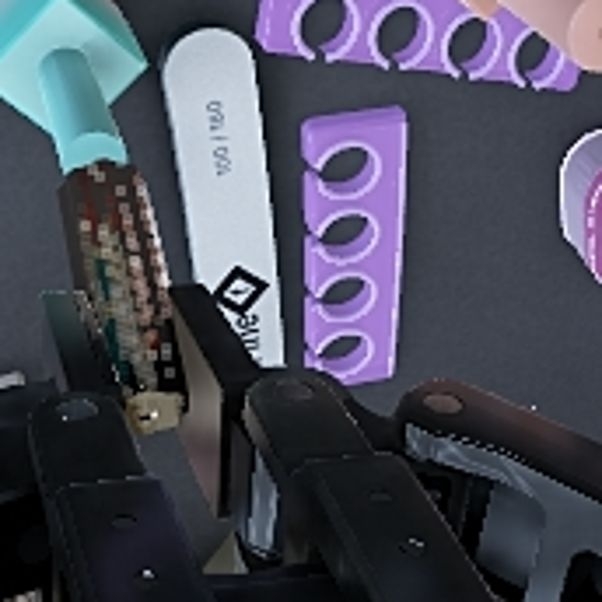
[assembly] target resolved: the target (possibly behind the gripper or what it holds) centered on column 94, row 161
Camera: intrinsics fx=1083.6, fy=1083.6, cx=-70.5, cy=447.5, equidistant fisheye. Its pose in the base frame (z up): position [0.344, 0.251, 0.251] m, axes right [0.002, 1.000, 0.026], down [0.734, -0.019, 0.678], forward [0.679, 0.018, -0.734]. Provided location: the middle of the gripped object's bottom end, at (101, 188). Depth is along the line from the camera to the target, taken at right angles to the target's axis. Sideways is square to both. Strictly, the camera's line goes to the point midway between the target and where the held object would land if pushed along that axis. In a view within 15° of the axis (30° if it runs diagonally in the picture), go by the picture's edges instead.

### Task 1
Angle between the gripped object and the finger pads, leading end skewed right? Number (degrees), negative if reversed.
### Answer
0

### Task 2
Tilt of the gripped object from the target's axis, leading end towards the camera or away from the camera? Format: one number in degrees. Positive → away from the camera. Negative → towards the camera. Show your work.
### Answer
Leading end at (101, 188)
30 mm back along its center line: (131, 332)
If it were straight, that would be at (132, 286)
The difference has a component of 50.0 px away from the camera
At about 5.22 px/mm, that's 50.0 / 5.22 = 9.6 mm
Its tail end leans asin(9.6 / 30) = 19° that way, so its leading end points towards the camera
So: -19

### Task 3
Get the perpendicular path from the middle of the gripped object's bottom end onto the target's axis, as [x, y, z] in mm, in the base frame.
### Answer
[0.0, 0.4, 0.0]

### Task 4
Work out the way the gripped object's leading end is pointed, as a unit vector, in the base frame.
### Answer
[-0.33, -0.04, -0.94]

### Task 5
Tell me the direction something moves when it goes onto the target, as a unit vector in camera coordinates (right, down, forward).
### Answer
[-0.03, -0.68, 0.73]

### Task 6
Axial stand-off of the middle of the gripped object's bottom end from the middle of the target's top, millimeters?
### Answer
10.1 mm

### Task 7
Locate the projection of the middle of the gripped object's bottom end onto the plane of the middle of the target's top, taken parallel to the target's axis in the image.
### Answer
(92, 161)

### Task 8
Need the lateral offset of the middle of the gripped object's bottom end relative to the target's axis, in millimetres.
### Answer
0.4 mm
